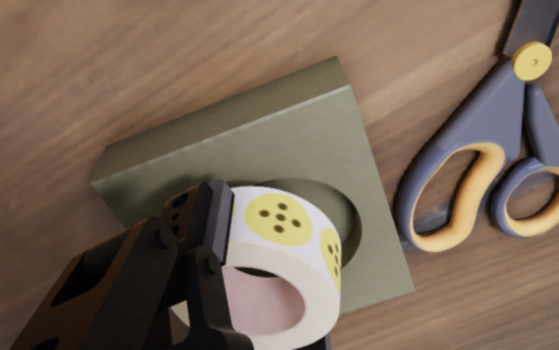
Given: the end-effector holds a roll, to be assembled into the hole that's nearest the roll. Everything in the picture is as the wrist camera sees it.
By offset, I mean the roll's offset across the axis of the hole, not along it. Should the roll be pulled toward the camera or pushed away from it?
pushed

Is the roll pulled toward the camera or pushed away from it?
pulled

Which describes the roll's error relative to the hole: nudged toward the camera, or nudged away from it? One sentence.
It's nudged toward the camera.

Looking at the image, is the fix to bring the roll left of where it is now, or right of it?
The fix is to bring it right.

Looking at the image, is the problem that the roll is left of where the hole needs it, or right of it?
It's left of it.

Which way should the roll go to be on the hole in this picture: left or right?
right

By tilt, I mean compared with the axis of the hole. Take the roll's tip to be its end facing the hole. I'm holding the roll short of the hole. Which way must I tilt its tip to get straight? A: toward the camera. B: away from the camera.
B

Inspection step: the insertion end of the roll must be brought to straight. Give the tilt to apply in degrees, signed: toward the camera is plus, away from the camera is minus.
-2.6°

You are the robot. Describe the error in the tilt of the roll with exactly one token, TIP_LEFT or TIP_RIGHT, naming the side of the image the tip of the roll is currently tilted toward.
TIP_RIGHT
